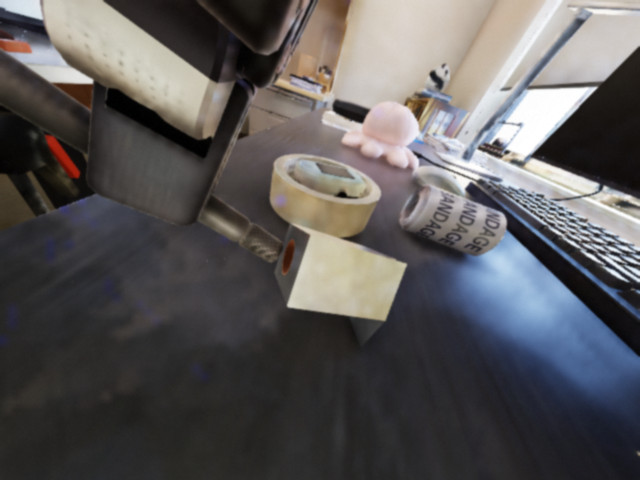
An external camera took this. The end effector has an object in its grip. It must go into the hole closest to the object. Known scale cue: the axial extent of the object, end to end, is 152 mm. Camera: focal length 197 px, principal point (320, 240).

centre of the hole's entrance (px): (287, 256)
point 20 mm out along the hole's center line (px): (233, 243)
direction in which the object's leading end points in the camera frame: [0.65, 0.53, 0.54]
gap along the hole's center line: 4.6 mm
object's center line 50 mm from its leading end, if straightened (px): (104, 209)
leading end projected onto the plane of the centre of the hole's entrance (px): (288, 255)
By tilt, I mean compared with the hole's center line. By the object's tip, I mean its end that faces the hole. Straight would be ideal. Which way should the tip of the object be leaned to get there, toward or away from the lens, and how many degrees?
Toward the lens, 14°
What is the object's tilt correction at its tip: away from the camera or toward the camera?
The tip needs 14° toward the camera.
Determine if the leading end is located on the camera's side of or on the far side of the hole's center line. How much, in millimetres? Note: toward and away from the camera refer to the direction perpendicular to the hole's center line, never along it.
far side, 0.1 mm
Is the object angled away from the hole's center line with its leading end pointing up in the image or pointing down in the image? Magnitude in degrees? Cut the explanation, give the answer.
down, 17 degrees
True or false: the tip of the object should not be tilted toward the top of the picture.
False
